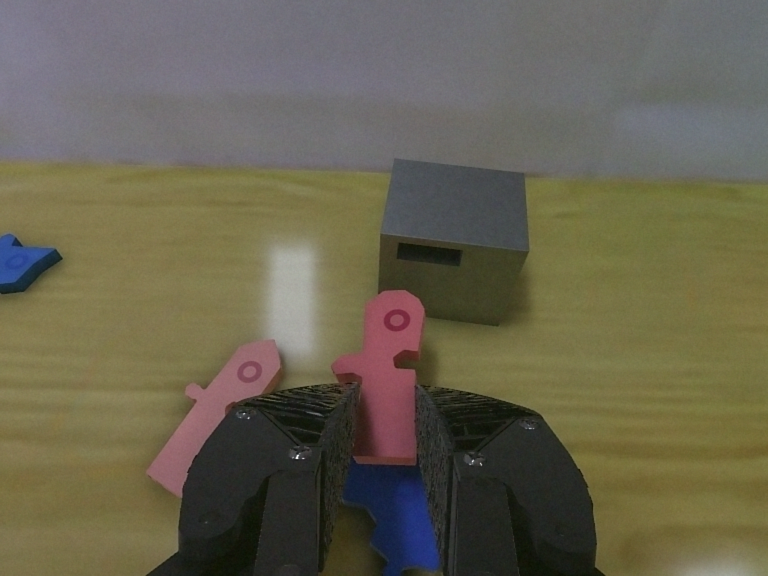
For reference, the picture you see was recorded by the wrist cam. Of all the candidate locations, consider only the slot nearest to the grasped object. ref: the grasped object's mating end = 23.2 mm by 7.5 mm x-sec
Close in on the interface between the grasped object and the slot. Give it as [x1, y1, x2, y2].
[230, 170, 550, 490]
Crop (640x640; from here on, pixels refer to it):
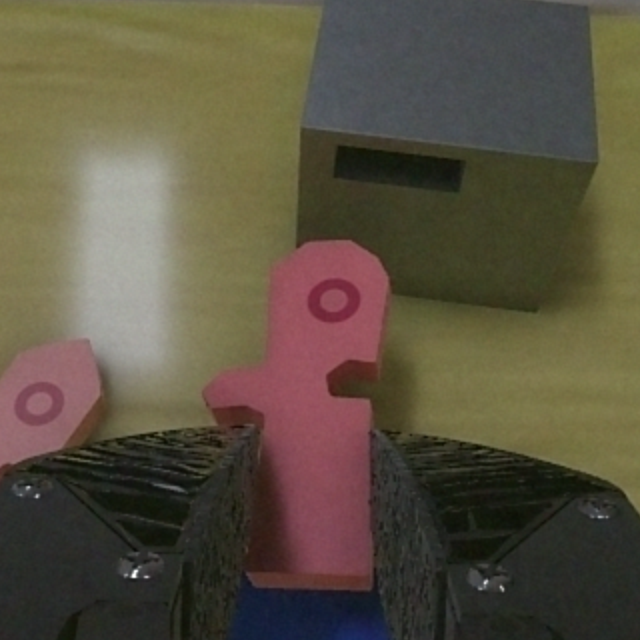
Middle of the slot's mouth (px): [398, 169]
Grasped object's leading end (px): [332, 250]
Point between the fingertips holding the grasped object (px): [313, 456]
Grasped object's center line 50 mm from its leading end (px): [314, 489]
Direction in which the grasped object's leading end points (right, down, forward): [0.07, -0.79, 0.60]

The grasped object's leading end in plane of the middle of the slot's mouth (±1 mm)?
No
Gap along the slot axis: 13.4 mm
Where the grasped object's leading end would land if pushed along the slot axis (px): [339, 199]
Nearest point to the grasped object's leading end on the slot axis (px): [392, 221]

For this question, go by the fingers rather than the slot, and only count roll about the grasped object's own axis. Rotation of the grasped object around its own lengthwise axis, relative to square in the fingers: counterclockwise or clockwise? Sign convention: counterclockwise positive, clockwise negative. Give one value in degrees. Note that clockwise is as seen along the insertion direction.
8

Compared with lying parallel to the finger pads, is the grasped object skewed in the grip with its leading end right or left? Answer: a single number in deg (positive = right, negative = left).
3

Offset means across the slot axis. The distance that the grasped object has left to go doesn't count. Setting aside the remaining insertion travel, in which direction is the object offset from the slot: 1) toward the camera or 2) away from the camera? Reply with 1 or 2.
2

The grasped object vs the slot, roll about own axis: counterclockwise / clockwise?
Counterclockwise

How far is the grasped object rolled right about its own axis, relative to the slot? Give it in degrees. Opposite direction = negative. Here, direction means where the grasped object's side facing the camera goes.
-9

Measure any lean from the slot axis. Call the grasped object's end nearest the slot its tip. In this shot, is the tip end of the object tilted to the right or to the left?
It's tilted to the left.

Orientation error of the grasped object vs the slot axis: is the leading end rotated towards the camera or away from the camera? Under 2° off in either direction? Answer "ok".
ok
